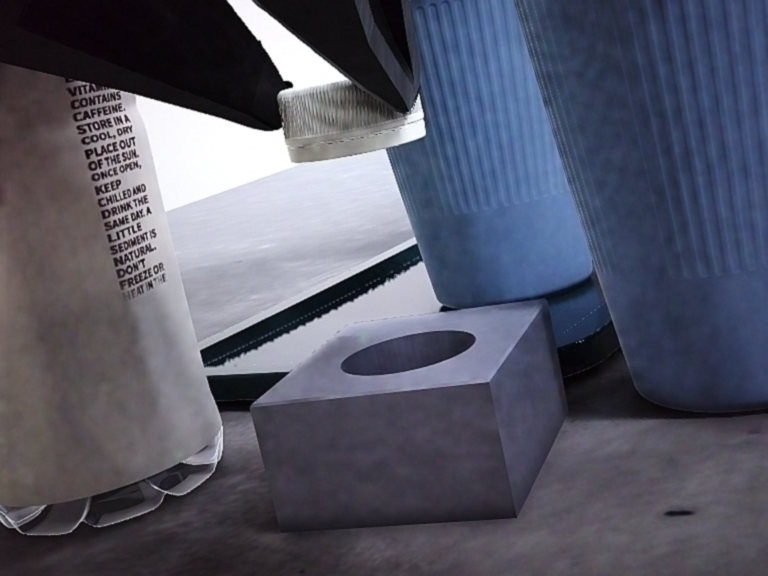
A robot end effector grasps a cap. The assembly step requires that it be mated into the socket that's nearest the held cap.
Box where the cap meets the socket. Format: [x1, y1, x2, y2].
[190, 0, 630, 440]
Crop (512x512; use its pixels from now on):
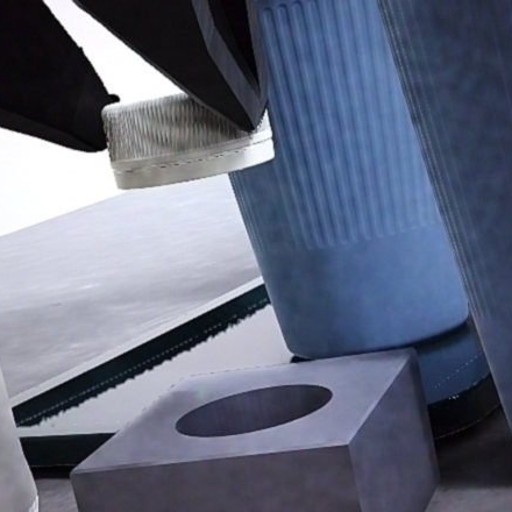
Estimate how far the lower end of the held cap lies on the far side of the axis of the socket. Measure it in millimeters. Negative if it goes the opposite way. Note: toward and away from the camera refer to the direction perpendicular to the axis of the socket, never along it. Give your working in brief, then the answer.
Lower end at [195, 172], socket at [253, 409]
Gap along the axis ≈ 48.0 mm
Pushed straight in, it lands at [249, 416]
Its miss has a component of 5.6 px nearer to the camera
Scale that way ≈ 1.31 px/mm
Offset = 5.6 / 1.31 = 4.3 mm
So: -4.3
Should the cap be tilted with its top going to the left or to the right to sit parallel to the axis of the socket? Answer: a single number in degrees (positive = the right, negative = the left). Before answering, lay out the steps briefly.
Lower end at [195, 172]
10 mm back along its center line: [185, 119]
If it were straight, that would be at [184, 119]
The difference has a component of 1.0 px to the right
At about 5.42 px/mm, that's 1.0 / 5.42 = 0.2 mm
Its top leans asin(0.2 / 10) = 1° that way, so its lower end points to the left
So: -1
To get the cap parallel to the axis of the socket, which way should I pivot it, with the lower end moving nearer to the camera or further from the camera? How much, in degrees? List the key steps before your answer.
If it were straight, the cap would be seen about 86° from end-on
It's seen about 85° from end-on
Its top leans 86 - 85 = 1° nearer to the camera, so its lower end points further from the camera
So: nearer, 1°
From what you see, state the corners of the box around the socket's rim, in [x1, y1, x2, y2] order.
[175, 384, 332, 437]
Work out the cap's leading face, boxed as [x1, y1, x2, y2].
[117, 155, 274, 190]
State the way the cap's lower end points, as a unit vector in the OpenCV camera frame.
[0.19, 0.96, 0.21]
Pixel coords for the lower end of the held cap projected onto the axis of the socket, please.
[200, 169]
